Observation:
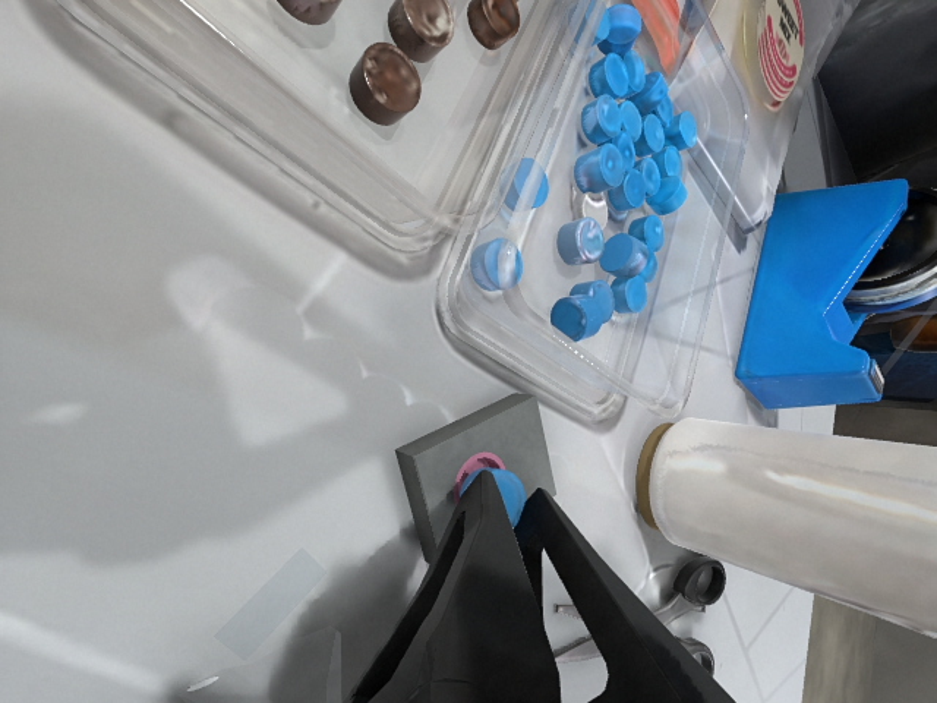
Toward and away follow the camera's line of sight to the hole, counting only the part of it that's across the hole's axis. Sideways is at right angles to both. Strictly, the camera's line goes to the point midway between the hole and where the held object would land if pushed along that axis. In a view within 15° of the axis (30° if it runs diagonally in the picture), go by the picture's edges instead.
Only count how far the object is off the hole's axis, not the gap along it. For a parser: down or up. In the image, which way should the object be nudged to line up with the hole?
up
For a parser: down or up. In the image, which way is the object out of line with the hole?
down
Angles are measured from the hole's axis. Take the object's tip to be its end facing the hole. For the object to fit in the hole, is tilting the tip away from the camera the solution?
No
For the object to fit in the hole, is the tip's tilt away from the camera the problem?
Yes
